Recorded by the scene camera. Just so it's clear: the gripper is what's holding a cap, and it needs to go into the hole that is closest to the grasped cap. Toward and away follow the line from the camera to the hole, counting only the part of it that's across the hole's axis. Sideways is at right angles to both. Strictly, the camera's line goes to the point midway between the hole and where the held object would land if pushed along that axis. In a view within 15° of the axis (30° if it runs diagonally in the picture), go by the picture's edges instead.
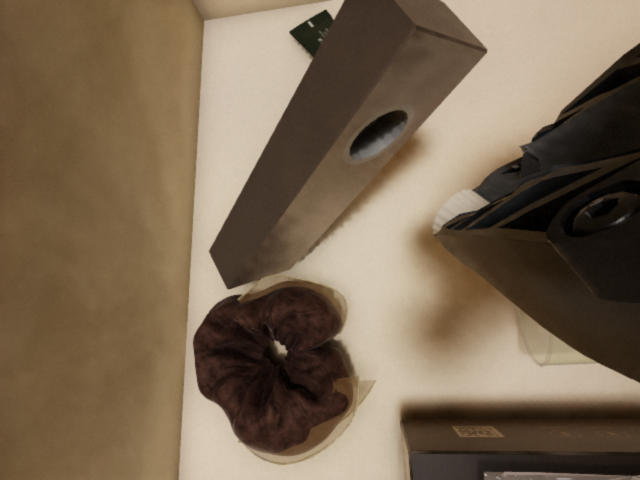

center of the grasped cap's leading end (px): (454, 214)
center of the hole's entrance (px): (378, 136)
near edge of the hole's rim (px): (368, 124)
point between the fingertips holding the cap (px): (459, 218)
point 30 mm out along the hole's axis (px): (443, 225)
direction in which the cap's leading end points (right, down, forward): [-0.51, -0.56, 0.66]
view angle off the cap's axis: 61.7°
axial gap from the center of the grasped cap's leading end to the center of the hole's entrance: 27.9 mm
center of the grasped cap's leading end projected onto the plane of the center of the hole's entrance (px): (397, 137)
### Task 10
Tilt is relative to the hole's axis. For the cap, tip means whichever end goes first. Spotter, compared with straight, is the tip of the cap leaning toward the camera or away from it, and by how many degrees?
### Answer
Away from the camera, 21.4°
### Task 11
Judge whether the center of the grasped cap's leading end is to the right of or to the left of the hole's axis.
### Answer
right
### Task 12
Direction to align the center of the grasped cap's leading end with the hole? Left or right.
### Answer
left
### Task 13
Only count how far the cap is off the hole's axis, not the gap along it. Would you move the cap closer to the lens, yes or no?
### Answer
Yes
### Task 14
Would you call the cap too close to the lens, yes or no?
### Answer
No
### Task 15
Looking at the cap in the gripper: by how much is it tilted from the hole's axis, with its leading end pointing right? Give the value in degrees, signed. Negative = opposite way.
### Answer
-15.9
